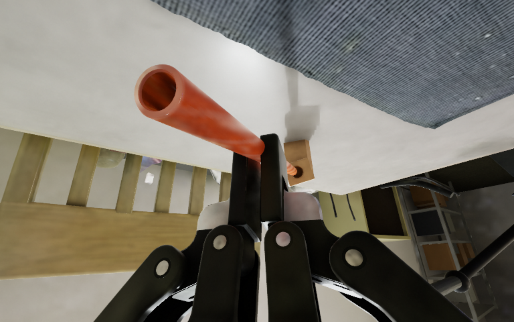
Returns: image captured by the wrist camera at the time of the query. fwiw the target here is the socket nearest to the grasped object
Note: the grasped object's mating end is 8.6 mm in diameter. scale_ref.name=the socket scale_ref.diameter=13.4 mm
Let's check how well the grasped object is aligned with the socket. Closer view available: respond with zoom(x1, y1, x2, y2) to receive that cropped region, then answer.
zoom(240, 90, 340, 190)
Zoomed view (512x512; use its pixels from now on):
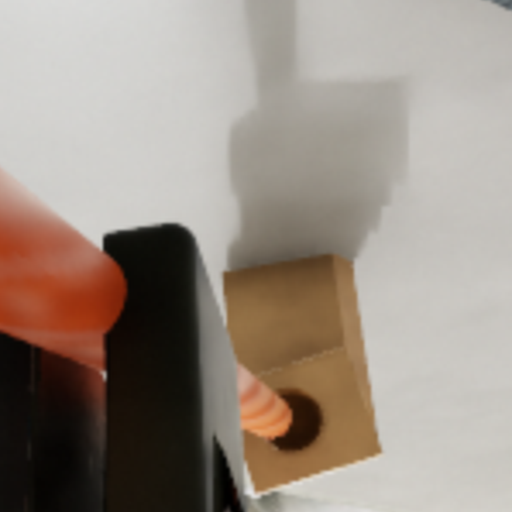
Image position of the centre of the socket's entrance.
(289, 419)
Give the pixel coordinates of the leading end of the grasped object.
(270, 417)
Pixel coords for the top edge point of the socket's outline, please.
(288, 387)
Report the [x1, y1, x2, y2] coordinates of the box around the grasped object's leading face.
[250, 396, 291, 437]
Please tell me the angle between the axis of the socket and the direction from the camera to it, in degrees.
3.9°
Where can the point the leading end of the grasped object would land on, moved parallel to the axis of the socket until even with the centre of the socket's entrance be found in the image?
(271, 417)
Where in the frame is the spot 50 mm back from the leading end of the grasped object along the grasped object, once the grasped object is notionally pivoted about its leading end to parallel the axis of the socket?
(251, 403)
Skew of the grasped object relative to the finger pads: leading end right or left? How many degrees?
right, 0.7°
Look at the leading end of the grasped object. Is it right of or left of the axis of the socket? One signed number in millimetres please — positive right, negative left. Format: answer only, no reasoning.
-4
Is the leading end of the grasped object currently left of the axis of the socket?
yes
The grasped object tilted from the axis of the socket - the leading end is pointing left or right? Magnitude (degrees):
right, 1.4°
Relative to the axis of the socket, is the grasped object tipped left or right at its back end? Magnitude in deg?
left, 1.4°
